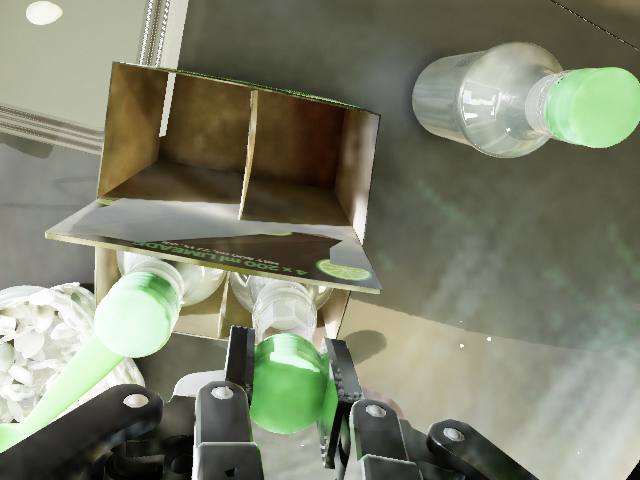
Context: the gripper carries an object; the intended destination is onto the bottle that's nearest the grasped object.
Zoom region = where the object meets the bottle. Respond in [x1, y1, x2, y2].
[200, 290, 340, 430]
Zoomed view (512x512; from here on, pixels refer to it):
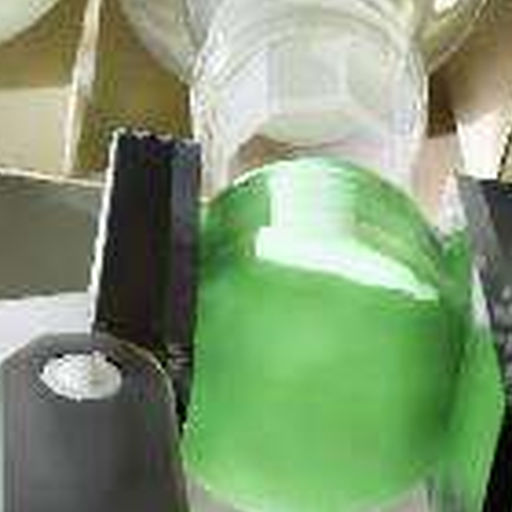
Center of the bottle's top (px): (312, 187)
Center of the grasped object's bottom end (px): (308, 289)
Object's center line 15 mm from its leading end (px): (316, 373)
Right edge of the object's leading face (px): (448, 281)
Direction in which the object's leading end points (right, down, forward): [-0.11, -0.21, 0.97]
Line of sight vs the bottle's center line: 28°
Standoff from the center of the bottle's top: 14.8 mm
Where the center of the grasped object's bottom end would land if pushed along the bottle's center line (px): (306, 208)
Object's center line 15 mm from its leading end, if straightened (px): (310, 388)

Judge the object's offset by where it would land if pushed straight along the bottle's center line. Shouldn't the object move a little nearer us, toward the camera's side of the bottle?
Yes

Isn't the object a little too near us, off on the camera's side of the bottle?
No

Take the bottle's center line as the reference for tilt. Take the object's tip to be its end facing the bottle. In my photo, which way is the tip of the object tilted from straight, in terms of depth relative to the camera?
Away from the camera

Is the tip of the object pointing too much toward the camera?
No
